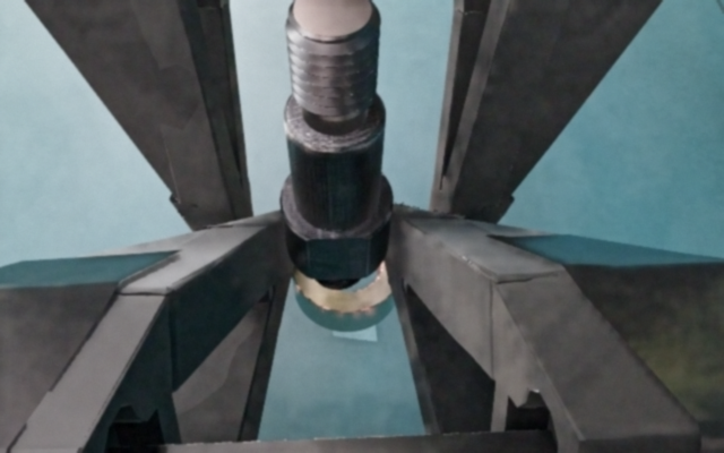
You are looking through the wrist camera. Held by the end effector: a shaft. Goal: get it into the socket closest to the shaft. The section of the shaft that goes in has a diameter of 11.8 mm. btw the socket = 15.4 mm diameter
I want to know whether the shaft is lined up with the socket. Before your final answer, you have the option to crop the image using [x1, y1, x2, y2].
[250, 60, 520, 330]
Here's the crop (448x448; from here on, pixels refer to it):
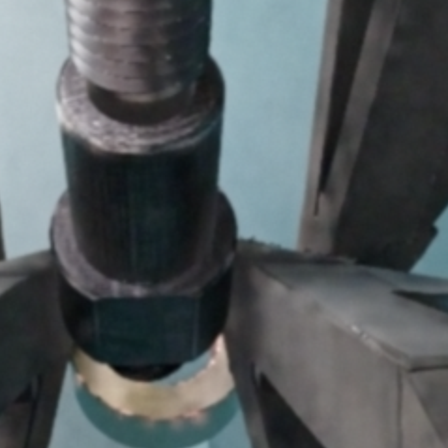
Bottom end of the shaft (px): [144, 345]
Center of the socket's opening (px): [161, 334]
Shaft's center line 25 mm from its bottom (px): [141, 234]
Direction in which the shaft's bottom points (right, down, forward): [-0.02, 0.53, 0.85]
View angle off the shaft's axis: 28.1°
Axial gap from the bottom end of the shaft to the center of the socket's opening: 4.3 mm
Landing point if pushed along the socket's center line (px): [144, 362]
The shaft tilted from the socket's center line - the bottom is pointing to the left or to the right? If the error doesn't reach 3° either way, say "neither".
neither
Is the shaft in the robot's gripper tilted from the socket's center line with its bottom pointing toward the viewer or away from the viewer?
Away
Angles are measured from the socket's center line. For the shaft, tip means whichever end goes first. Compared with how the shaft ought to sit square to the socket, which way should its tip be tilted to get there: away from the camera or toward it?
Toward it
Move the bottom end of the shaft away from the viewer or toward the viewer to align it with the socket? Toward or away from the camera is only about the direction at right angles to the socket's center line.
Away
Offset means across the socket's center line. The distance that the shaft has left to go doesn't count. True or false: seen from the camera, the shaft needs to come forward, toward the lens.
False
